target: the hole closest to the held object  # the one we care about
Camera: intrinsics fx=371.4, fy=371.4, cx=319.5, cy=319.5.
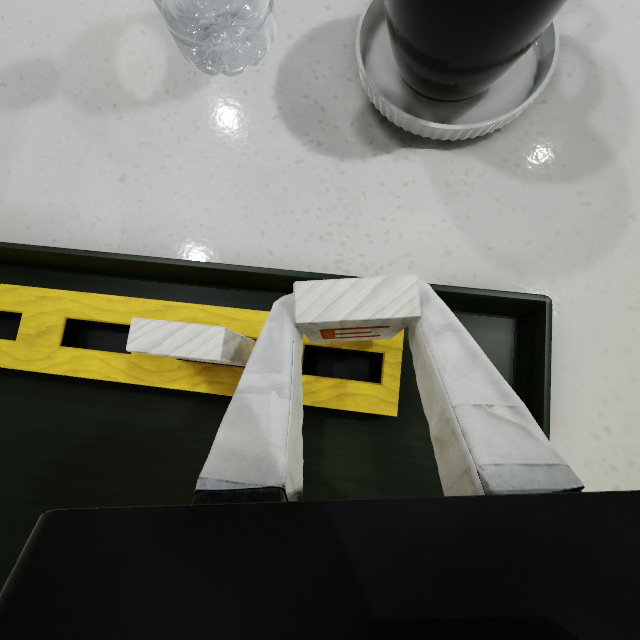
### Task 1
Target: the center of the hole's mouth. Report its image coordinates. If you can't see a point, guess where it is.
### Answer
(342, 363)

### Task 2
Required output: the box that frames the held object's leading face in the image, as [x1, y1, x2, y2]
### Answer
[309, 310, 392, 343]

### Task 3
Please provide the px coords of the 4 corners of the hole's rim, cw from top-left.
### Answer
(303, 343), (384, 352), (381, 384), (300, 374)

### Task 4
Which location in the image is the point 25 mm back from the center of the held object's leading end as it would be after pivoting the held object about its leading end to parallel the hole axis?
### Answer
(351, 316)

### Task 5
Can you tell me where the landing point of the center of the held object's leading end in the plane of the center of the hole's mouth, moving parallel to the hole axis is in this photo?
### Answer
(349, 331)

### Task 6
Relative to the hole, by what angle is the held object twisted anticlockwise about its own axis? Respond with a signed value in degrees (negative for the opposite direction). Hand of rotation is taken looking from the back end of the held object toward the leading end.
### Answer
9

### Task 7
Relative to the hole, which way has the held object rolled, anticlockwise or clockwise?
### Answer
anticlockwise

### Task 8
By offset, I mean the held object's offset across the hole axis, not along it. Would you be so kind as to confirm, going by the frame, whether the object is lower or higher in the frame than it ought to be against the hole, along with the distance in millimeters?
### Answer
Higher, 14.6 mm

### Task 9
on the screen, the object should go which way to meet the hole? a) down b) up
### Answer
a

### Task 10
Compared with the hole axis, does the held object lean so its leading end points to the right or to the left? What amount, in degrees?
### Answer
1 deg left

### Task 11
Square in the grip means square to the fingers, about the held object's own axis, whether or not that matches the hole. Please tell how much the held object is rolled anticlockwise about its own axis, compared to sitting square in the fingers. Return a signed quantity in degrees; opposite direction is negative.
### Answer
0

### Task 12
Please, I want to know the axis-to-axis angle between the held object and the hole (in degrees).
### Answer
1
